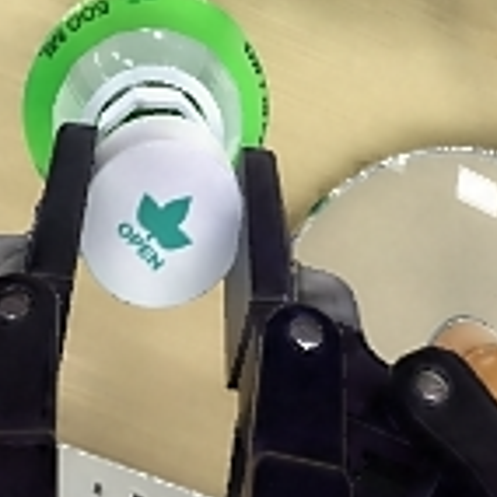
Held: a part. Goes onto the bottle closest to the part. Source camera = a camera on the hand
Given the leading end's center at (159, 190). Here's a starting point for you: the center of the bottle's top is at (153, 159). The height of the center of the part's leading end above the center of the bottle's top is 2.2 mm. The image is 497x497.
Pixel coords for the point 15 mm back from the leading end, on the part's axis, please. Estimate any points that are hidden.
(161, 213)

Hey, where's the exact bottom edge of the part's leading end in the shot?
(158, 266)

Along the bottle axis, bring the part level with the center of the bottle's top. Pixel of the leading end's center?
(158, 186)

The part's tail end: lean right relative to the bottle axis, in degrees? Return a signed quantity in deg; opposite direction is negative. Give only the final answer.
0

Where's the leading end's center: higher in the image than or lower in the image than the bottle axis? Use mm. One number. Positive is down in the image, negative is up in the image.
+5.6

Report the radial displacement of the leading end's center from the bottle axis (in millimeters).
5.7
